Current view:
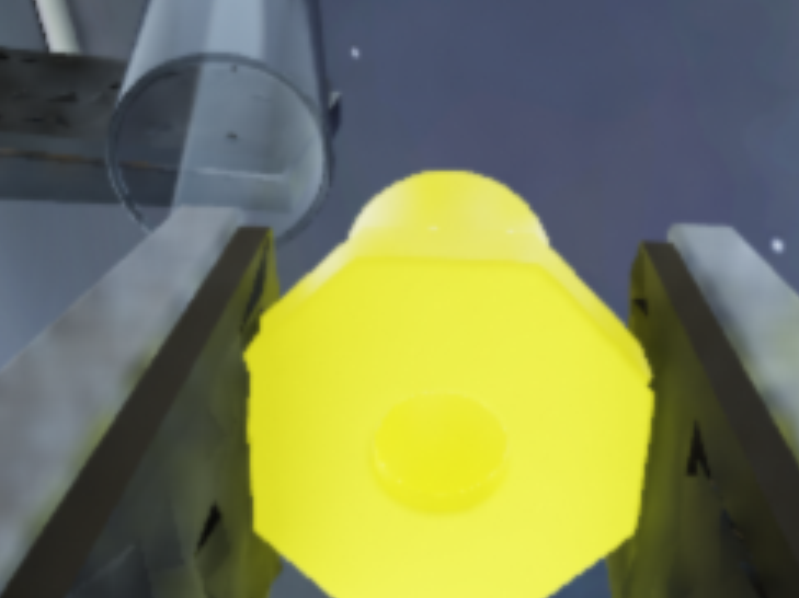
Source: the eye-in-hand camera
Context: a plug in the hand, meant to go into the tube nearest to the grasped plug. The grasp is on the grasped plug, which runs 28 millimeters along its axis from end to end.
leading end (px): [447, 269]
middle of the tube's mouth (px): [221, 162]
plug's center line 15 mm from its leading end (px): [444, 352]
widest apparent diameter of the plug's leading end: 208 px
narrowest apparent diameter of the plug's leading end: 193 px
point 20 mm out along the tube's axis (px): [211, 283]
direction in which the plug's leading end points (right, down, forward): [0.01, -0.45, 0.89]
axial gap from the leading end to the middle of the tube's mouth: 15 mm
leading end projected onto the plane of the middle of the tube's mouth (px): [428, 185]
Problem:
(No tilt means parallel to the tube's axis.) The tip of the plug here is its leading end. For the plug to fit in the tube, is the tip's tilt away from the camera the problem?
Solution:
Yes
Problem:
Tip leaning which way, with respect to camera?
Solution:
Away from the camera.
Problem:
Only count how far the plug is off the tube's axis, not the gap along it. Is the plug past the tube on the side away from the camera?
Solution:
Yes
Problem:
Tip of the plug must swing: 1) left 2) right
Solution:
1
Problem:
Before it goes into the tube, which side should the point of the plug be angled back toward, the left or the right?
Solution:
It should be angled back toward the left.
